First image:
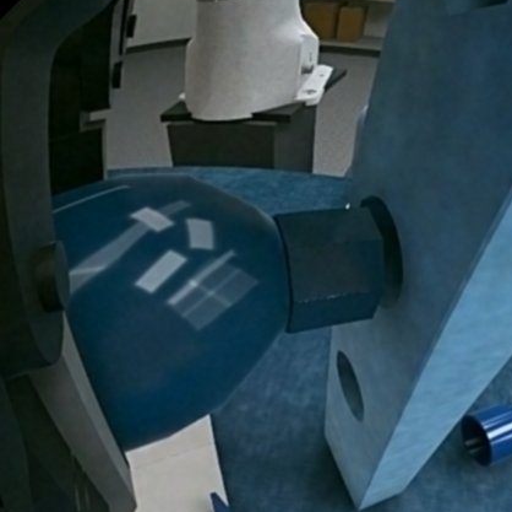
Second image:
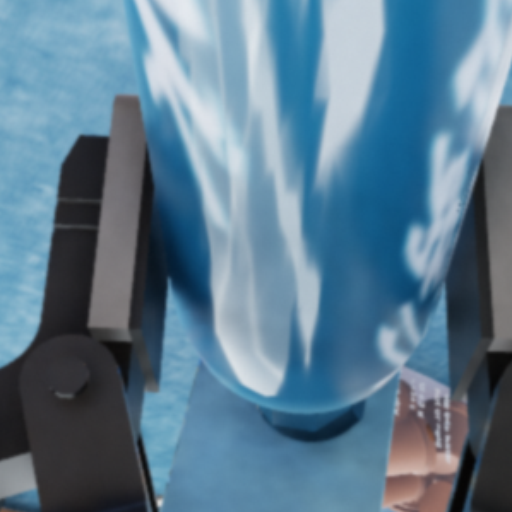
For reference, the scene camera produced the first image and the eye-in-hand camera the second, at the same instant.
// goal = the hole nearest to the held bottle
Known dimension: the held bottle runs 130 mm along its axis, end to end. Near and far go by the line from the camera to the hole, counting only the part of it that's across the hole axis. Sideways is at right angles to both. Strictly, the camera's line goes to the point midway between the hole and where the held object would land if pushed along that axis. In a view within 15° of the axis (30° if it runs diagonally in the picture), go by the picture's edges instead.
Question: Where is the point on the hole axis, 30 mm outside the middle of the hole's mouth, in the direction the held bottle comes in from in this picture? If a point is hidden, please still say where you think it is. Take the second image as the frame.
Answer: x=317, y=300
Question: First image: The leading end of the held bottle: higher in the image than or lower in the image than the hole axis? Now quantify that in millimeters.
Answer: Lower, 1 mm
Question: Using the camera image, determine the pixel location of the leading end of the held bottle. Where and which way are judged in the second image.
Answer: x=302, y=381
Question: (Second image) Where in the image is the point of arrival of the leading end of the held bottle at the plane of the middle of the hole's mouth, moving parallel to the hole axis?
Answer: x=301, y=392
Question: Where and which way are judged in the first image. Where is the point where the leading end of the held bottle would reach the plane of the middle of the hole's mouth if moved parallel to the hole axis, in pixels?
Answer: x=381, y=258
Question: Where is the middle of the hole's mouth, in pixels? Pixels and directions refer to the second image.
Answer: x=311, y=391
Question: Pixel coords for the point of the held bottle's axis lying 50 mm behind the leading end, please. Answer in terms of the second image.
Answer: x=312, y=237
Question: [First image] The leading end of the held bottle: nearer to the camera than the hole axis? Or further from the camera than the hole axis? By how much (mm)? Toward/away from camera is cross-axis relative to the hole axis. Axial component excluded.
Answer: Nearer, 2 mm
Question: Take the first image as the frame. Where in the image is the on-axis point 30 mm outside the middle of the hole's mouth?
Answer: x=218, y=294
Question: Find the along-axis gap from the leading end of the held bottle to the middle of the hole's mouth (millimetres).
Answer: 4 mm
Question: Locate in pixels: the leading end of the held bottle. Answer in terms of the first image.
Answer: x=361, y=262
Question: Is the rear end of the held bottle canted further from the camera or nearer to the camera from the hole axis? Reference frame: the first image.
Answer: Nearer
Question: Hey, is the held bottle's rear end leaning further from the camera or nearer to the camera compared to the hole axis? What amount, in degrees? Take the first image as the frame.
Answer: Nearer, 4 degrees
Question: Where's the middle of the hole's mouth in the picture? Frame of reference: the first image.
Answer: x=376, y=253
